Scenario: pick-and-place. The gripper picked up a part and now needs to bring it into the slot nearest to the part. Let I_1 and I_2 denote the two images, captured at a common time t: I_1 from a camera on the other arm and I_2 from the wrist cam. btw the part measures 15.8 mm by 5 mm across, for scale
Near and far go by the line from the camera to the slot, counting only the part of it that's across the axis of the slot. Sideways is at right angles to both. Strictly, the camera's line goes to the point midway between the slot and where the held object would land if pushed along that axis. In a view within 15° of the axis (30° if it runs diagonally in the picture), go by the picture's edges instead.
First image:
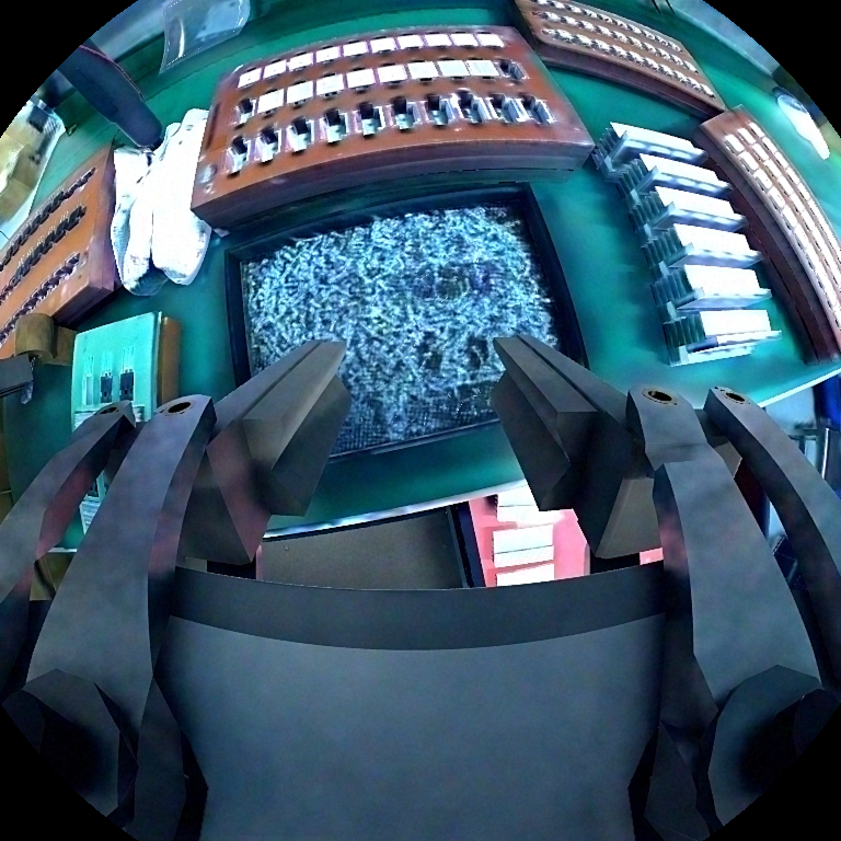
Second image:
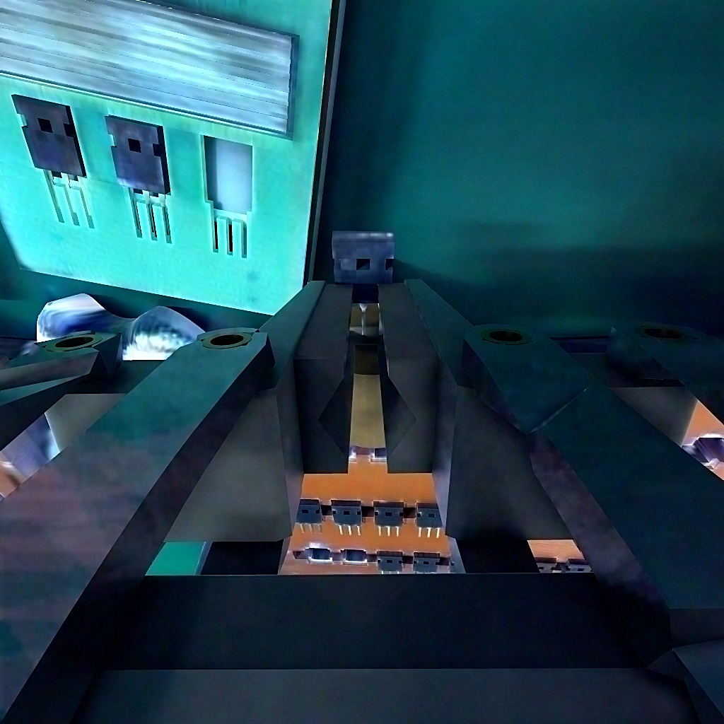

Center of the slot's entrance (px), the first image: (33, 358)
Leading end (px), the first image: (32, 360)
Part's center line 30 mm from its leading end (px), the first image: (26, 393)
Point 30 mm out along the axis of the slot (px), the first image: (34, 392)
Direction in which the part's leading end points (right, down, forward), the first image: [-0.21, -0.96, 0.20]
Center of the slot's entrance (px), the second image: (372, 335)
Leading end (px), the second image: (363, 334)
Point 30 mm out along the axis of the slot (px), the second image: (370, 250)
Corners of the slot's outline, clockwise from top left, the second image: (344, 327), (402, 328), (402, 343), (342, 343)
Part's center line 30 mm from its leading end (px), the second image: (363, 258)
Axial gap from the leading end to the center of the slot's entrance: 2.7 mm
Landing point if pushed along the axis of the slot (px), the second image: (364, 341)
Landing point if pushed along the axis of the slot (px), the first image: (32, 357)
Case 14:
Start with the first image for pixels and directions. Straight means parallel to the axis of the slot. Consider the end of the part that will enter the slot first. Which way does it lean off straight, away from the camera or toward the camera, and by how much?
Away from the camera, 4°
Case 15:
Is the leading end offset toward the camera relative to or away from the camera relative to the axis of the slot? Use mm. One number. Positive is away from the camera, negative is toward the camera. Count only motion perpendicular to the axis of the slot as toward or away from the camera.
-3.9
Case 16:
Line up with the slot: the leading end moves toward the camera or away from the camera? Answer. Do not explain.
Away
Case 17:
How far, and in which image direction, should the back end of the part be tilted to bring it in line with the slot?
12° to the right
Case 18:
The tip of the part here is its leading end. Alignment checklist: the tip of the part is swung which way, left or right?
right
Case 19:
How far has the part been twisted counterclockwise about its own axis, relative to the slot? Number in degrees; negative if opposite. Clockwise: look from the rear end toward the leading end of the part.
2
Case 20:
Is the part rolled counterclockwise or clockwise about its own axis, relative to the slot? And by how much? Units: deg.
Counterclockwise, 2°
